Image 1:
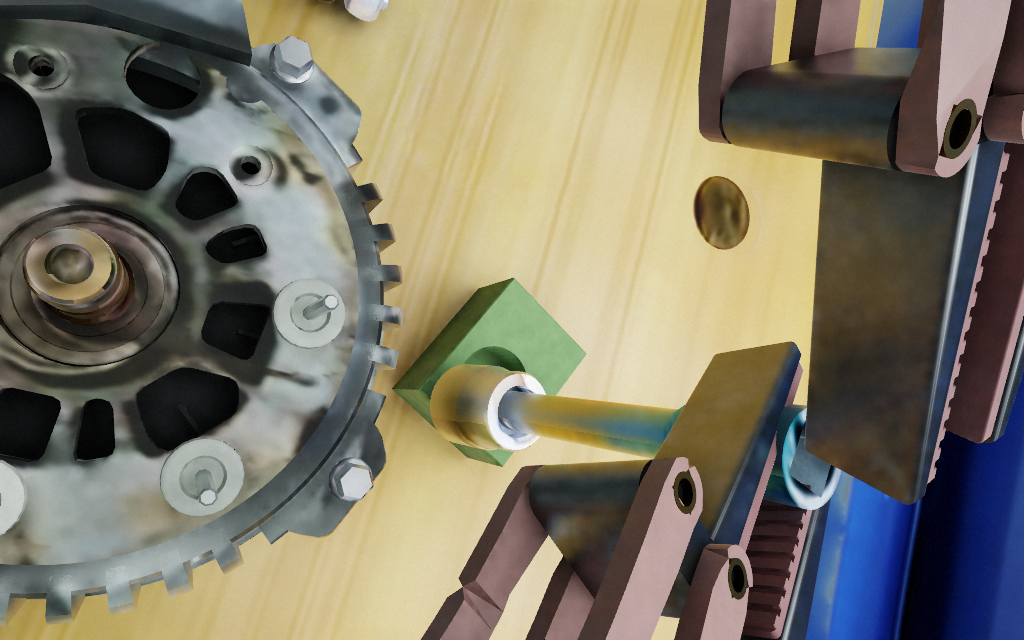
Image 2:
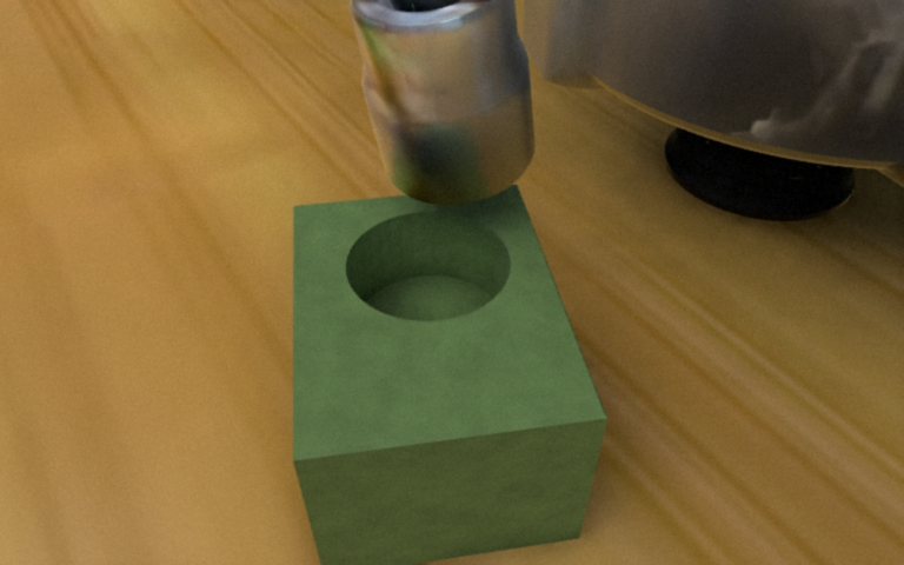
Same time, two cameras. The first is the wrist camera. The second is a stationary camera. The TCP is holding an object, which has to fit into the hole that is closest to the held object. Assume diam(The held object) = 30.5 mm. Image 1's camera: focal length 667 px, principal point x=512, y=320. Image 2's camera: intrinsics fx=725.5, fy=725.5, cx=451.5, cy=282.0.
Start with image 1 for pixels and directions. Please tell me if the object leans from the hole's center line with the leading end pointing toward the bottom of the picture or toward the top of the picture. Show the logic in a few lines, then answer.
Leading end at x=463, y=403
50 mm back along its center line: x=544, y=415
If it were straight, that would be at x=522, y=408
The difference has a component of 6.2 px toward the bottom of the picture
At about 3.11 px/mm, that's 6.2 / 3.11 = 2.0 mm
Its tail end leans asin(2.0 / 50) = 2° that way, so its leading end points toward the top of the picture
Answer: up

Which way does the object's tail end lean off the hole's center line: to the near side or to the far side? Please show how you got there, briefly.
Leading end at x=463, y=403
50 mm back along its center line: x=544, y=415
If it were straight, that would be at x=522, y=408
The difference has a component of 23.3 px to the far side
At about 2.72 px/mm, that's 23.3 / 2.72 = 8.6 mm
Its tail end leans asin(8.6 / 50) = 10° that way, so its leading end points to the near side
Answer: far side

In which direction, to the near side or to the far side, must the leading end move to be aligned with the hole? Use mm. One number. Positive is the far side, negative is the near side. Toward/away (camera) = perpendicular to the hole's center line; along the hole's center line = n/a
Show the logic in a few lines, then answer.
Image 1: leading end at x=463, y=403, hole at x=493, y=384
Image 2: leading end at x=459, y=154, hole at x=428, y=261
Let g be the gap along the axis, d the offset away from image 1's camera, and s the offset downward in image 1
s ≈ 8.3 mm
In image 1 it looks -11.6 mm out along the axis: 0.42 g + 0.91 d - 0.03 s = -11.6
In image 2 it looks 21.4 mm out along the axis: 0.75 g - 0.47 d + 0.47 s = 21.4
Solving: g = 12.0 mm, d = -18.0 mm
Answer: 18.0
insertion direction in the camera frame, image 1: [-0.44, 0.08, 0.89]
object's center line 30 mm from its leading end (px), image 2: x=434, y=17
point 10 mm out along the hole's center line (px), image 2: x=427, y=221
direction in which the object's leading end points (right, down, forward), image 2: [0.15, 0.65, 0.74]
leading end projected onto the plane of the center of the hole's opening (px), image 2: x=459, y=203
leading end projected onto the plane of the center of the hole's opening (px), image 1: x=452, y=402

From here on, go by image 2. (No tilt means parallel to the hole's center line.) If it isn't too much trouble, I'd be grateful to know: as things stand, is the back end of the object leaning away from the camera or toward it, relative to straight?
Toward

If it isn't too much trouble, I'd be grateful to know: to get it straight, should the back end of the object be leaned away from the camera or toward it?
Away
